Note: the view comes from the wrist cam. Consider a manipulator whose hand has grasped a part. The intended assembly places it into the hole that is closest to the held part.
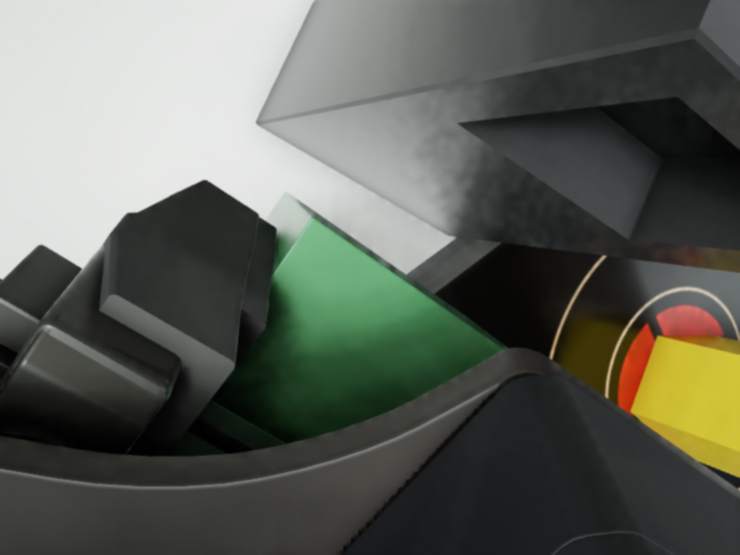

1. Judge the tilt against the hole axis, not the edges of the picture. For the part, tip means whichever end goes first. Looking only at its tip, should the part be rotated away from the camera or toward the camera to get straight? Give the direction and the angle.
Away from the camera, 6°
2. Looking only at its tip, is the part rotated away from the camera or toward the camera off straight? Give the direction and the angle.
Toward the camera, 6°
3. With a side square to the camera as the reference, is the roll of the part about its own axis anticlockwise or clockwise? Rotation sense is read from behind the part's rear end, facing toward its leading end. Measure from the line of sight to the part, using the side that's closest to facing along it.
Clockwise
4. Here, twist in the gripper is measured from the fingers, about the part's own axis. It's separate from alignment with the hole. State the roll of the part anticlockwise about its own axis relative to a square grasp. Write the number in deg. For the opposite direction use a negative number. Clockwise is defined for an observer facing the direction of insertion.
0
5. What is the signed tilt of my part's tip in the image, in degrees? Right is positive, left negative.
12°
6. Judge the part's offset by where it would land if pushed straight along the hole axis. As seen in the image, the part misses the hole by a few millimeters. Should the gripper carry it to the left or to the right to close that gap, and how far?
To the right, 25 mm
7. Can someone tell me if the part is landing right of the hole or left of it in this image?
It's landing left of it.
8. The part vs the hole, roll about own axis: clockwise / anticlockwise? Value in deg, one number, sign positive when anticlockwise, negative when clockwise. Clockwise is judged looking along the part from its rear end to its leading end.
12
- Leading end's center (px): (405, 276)
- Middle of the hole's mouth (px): (646, 187)
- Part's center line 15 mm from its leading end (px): (344, 363)
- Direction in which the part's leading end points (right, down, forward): [0.57, -0.82, -0.05]
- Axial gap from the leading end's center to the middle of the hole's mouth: 24 mm
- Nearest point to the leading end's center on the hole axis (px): (577, 350)
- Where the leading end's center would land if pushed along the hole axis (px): (474, 123)
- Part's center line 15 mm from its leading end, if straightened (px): (361, 374)
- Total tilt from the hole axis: 13°
